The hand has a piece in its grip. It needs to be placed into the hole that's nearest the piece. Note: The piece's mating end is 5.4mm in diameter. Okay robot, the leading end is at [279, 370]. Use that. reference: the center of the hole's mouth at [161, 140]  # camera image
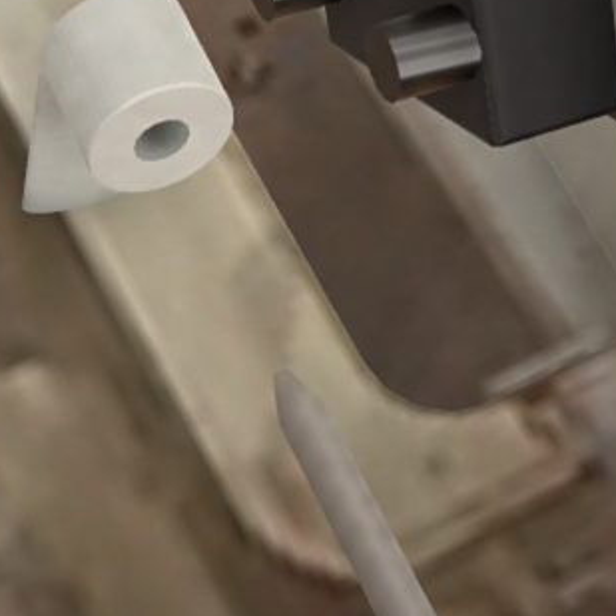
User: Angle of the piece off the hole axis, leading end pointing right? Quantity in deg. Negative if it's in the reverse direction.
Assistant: -1

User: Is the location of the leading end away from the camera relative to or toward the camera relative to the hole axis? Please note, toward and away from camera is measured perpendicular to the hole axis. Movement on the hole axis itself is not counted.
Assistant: toward

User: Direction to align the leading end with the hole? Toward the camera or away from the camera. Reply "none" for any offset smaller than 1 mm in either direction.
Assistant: away

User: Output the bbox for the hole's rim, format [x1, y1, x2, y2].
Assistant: [133, 119, 190, 161]

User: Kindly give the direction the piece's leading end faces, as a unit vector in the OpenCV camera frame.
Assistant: [-0.36, -0.75, 0.55]

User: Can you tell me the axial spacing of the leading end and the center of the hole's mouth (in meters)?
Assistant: 0.037 m

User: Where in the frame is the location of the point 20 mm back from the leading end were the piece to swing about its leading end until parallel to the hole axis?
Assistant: [354, 523]

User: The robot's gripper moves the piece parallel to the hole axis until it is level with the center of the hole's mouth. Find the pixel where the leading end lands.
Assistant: [157, 123]
